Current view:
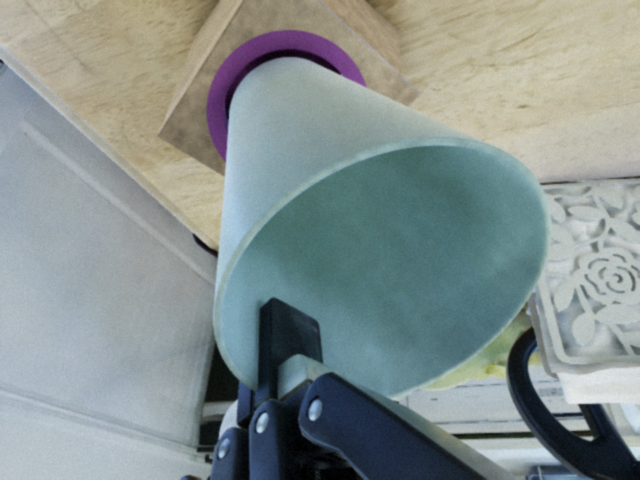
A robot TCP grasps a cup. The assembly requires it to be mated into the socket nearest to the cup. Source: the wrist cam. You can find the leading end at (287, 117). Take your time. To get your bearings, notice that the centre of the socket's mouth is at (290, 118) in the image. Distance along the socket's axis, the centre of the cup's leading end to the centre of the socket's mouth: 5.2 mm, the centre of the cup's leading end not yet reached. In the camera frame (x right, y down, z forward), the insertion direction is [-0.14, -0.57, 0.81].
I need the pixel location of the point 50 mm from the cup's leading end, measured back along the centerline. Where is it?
(314, 163)
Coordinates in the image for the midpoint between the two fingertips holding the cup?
(282, 321)
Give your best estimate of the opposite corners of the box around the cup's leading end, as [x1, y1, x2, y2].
[229, 56, 342, 169]
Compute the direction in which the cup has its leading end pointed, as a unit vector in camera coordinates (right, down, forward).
[-0.27, -0.58, 0.77]
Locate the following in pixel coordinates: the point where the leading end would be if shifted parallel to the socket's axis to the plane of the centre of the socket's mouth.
(286, 113)
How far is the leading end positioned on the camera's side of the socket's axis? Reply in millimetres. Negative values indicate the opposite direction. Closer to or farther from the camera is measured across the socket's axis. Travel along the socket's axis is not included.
3.1
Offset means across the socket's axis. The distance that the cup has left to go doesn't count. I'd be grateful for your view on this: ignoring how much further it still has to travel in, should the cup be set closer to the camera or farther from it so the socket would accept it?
farther
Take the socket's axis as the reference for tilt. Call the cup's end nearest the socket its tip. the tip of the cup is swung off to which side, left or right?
left
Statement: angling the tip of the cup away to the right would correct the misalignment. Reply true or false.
true
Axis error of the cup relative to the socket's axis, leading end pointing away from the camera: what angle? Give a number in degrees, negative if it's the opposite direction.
-3
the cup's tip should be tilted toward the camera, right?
no
